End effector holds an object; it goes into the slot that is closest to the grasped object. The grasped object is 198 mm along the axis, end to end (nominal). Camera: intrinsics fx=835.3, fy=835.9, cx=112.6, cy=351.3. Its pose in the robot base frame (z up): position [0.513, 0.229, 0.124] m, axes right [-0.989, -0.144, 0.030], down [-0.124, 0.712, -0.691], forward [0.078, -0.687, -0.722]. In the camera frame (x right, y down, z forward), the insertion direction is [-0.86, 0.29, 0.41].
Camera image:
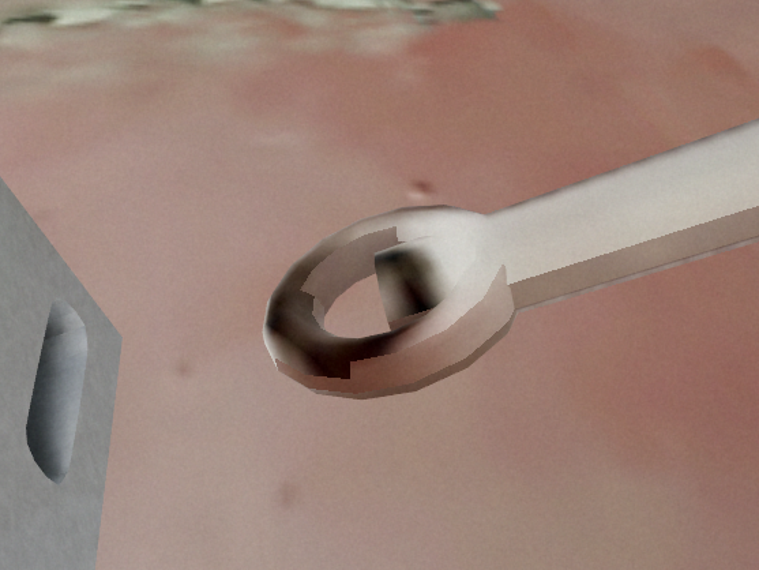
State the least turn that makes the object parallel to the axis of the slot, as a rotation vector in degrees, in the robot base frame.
[0, 0, 0]

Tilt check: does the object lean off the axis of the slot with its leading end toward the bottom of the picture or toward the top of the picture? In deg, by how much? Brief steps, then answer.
Leading end at [262, 337]
30 mm back along its center line: [526, 254]
If it were straight, that would be at [526, 254]
The difference has a component of 0.1 px toward the bottom of the picture
At about 9.38 px/mm, that's 0.1 / 9.38 = 0.0 mm
Its back end leans asin(0.0 / 30) = 0° that way
So: 0 deg

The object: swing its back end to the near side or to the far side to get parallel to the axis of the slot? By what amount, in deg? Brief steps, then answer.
If it were straight, the object would be seen about 76° from end-on
It's seen about 76° from end-on
Its back end leans 76 - 76 = 0°
So: 0 deg

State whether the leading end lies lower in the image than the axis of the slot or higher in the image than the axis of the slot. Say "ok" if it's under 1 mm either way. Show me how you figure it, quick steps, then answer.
Leading end at [262, 337], slot at [60, 383]
Gap along the axis ≈ 27.7 mm
Pushed straight in, it lands at [70, 398]
Its miss has a component of 17.3 px toward the bottom of the picture
Scale that way ≈ 7.46 px/mm
Offset = 17.3 / 7.46 = 2.3 mm
So: Lower

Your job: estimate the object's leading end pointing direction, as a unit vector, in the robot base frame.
[0.85, 0.05, -0.52]

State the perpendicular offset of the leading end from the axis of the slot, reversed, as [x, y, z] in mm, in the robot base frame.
[1.5, -0.3, 2.4]

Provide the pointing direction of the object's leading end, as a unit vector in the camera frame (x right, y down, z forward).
[-0.87, 0.29, 0.40]

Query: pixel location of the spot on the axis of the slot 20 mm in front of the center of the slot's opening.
[195, 339]

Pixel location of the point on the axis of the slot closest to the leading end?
[253, 320]
